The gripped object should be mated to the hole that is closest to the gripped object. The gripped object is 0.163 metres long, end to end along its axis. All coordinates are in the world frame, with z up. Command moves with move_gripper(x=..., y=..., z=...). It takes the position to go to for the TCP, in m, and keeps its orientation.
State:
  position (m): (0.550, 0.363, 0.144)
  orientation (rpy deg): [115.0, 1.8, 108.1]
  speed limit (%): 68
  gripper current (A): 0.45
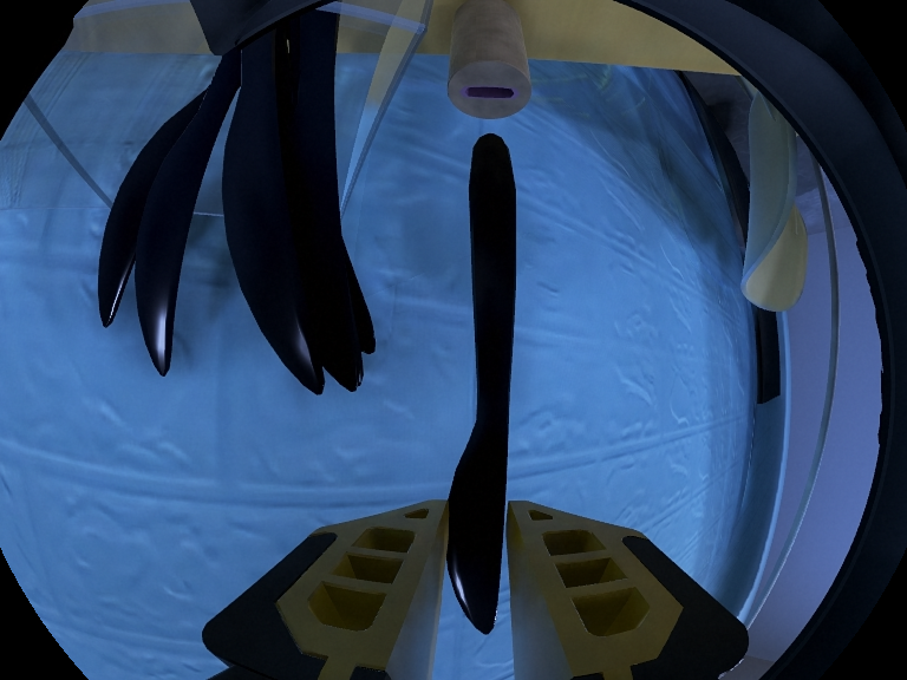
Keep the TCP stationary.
move_gripper(x=0.550, y=0.363, z=0.144)
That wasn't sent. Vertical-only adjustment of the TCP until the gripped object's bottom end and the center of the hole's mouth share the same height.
move_gripper(x=0.550, y=0.363, z=0.128)
